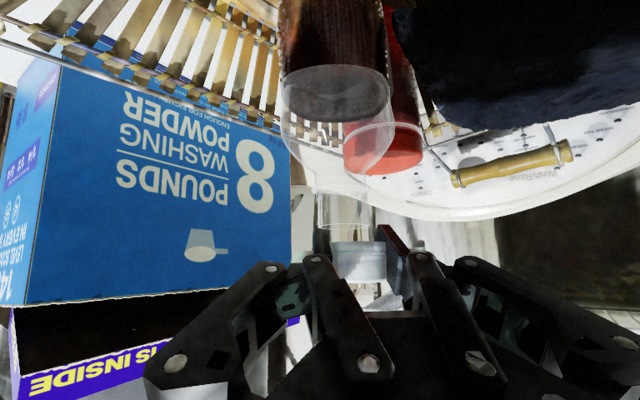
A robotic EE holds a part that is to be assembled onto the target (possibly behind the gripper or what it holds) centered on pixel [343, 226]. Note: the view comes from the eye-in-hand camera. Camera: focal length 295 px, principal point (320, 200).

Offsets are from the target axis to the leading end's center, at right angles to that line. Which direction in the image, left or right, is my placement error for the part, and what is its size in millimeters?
Right, 6.2 mm
